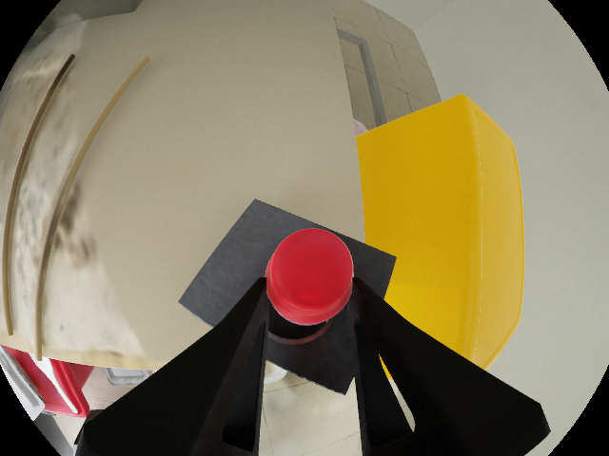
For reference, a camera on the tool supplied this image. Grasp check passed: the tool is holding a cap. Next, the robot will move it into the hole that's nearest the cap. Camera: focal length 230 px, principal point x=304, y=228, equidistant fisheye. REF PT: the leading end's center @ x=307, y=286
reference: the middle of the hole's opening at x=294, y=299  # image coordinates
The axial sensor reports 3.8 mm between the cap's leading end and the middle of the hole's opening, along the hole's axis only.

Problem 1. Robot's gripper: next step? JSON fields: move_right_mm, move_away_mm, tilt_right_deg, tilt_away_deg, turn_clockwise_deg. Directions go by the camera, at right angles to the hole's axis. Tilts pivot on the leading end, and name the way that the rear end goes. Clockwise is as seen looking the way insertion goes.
{"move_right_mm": -5.6, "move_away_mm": -5.3, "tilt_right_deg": 0, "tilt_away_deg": 8, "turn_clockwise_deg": 0}

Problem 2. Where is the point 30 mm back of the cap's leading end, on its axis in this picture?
x=312, y=266

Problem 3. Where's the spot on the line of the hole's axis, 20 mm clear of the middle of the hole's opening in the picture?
x=293, y=283

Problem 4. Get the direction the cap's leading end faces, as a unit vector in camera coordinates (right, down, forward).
[-0.03, 0.45, 0.89]

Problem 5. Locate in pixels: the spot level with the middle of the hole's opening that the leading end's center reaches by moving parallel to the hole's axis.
x=307, y=288
